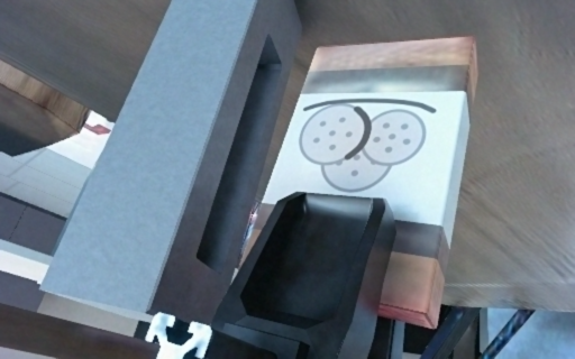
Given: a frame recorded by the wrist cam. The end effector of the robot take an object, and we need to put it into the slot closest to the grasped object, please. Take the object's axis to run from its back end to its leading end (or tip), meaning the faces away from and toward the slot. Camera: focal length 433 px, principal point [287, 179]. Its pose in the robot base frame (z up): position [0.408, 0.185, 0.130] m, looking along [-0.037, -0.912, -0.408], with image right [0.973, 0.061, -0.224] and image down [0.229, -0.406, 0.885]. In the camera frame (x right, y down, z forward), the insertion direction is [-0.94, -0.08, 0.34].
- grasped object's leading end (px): [291, 158]
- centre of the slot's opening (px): [246, 145]
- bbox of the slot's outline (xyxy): [195, 30, 282, 275]
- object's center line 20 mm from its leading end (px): [355, 162]
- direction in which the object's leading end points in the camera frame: [-0.87, -0.08, 0.49]
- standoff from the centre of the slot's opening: 0.014 m
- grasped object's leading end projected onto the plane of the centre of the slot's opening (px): [248, 155]
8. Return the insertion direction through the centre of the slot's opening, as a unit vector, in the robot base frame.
[-0.94, -0.33, 0.00]
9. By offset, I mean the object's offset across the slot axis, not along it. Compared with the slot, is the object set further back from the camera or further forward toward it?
Further back
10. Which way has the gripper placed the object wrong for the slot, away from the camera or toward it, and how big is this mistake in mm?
Away from the camera, 2 mm.
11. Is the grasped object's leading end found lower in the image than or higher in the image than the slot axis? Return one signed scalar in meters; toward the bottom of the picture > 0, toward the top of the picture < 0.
+0.003
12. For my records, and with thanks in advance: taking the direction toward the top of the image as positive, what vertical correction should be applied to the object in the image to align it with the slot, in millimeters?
+3 mm
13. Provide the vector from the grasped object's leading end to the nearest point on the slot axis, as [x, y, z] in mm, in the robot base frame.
[-0.9, 2.7, -1.8]
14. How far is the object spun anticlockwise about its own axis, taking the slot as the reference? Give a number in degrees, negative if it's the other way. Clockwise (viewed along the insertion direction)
-0.8
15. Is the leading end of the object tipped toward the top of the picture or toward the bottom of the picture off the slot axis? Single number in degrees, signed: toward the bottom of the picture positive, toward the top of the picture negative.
+0.4
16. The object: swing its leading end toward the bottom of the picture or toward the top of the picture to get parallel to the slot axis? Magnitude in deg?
0.4° up
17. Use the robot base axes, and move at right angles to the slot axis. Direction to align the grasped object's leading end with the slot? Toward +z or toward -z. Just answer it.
-z
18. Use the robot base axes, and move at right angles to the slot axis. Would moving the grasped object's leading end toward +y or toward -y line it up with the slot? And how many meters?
0.003 m +y
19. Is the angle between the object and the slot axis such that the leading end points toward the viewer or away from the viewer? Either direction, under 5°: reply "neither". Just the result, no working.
away
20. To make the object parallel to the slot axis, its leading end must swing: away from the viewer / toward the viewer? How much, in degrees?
9.4° toward
